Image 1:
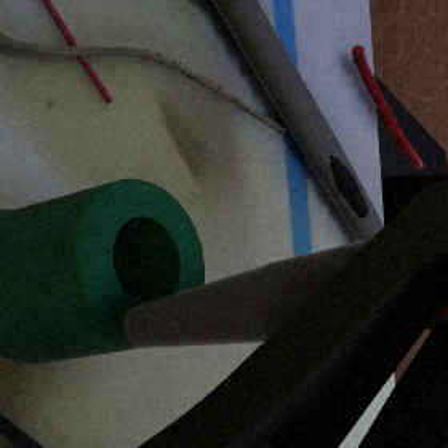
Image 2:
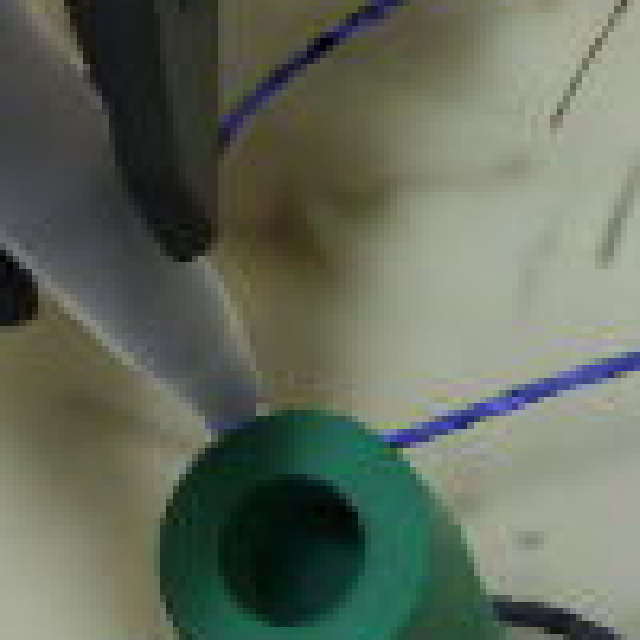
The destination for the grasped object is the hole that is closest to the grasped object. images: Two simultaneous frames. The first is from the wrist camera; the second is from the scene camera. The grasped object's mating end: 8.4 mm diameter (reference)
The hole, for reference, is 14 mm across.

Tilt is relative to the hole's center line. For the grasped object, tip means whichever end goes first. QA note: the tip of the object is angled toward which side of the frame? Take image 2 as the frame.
Left
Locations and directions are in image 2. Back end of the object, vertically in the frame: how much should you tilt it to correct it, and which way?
3°, down
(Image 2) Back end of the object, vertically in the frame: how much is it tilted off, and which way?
3°, up
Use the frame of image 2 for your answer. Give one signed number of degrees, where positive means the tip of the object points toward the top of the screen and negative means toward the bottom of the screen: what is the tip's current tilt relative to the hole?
-3
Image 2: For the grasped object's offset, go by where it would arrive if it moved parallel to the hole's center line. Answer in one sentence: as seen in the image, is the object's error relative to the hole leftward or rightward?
Its error is leftward.
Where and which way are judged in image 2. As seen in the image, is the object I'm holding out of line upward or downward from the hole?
upward
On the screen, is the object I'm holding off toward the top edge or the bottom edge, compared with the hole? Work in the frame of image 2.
top
